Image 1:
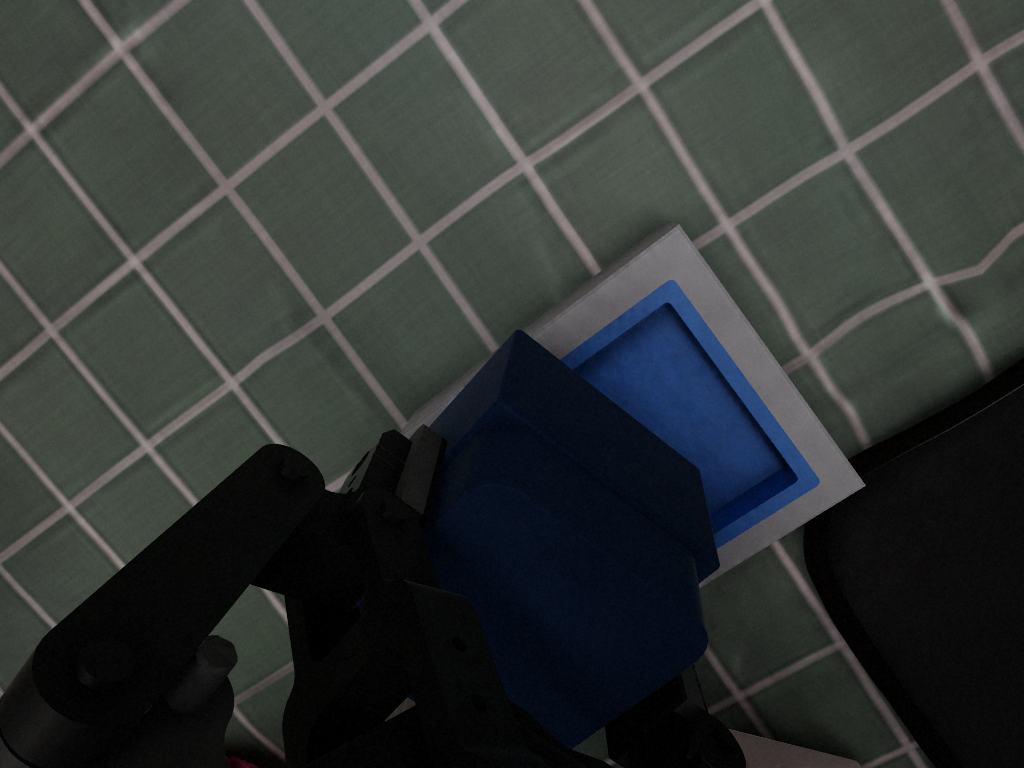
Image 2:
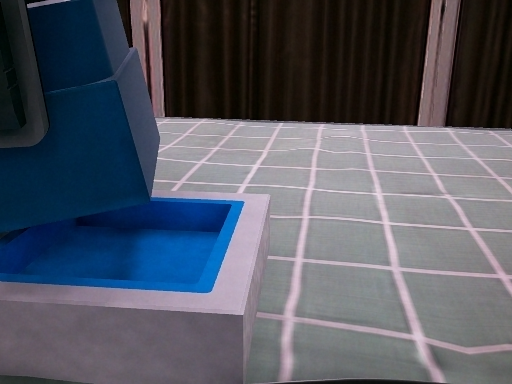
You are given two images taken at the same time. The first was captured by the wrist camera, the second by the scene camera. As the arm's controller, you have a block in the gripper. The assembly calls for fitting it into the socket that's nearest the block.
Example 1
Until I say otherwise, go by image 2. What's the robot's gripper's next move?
Tilt the block's rear end 11.7° to the right and 4.1° further from the camera, pivoting on its leading end. Twist it 12.3° clockwise, as seen from its rear end. Move the block 16 mm to the right and 25 mm nearer to the camera. Then slide it straight in.
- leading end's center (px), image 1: (535, 476)
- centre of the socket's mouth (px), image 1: (640, 457)
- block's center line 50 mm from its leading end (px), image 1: (517, 607)
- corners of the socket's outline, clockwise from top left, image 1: (483, 434), (668, 300), (799, 479), (614, 596)
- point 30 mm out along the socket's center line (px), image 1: (651, 499)
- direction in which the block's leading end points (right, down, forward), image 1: [0.11, -0.46, 0.88]
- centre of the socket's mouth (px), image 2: (122, 232)
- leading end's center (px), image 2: (69, 182)
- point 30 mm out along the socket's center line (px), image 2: (115, 143)
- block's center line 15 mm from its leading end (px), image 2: (55, 143)
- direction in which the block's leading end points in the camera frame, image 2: [0.16, 0.89, 0.43]
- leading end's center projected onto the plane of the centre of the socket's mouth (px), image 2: (73, 212)
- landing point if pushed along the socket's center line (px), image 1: (537, 461)
